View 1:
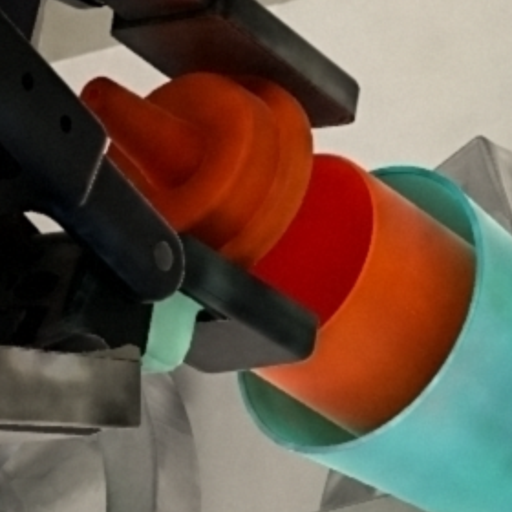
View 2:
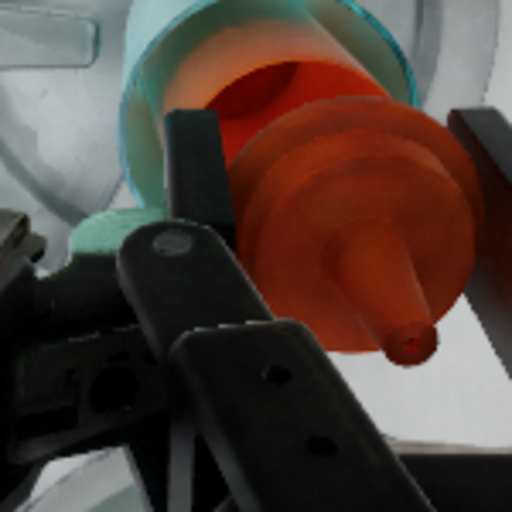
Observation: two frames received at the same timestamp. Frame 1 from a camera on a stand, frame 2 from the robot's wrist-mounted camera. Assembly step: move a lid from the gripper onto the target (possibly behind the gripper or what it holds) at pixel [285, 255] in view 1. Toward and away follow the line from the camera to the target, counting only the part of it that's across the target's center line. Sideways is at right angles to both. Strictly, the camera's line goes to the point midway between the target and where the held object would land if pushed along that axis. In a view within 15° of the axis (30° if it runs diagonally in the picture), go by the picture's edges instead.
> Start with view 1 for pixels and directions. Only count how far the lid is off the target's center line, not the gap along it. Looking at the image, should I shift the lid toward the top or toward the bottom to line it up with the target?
Shift it toward the bottom of the image.

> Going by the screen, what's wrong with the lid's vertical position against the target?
It's high

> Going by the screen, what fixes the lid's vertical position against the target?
Bring it lower

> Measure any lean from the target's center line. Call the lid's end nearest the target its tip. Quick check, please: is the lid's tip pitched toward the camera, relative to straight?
No

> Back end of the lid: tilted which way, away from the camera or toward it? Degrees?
Toward the camera, 3.4°

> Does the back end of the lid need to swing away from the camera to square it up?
Yes

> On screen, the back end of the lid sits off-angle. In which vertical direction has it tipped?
Up

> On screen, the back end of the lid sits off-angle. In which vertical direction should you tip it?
Down
